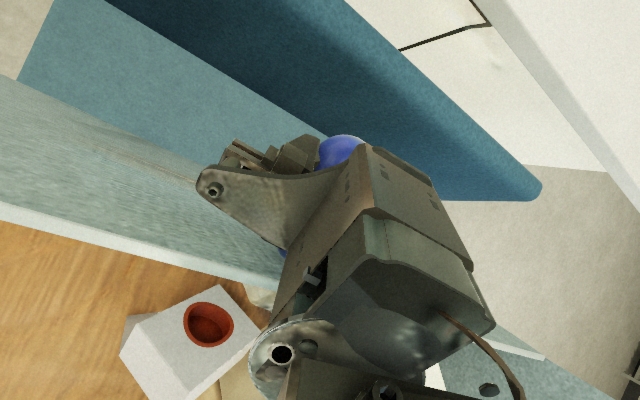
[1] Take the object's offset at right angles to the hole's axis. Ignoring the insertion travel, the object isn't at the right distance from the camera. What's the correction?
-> Move it farther from the camera.
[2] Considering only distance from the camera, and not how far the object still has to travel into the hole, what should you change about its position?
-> Move it farther from the camera
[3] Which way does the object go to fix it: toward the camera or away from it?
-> Away from the camera, 4.9 mm.
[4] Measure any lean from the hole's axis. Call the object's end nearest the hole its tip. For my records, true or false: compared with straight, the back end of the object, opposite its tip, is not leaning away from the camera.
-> False
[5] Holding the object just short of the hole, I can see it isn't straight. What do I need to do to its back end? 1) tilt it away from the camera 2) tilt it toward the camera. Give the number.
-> 2
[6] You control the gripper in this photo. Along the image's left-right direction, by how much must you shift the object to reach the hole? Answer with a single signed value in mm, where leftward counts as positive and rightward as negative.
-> +14.6 mm
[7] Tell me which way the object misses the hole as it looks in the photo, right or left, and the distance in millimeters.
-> Right, 14.6 millimeters
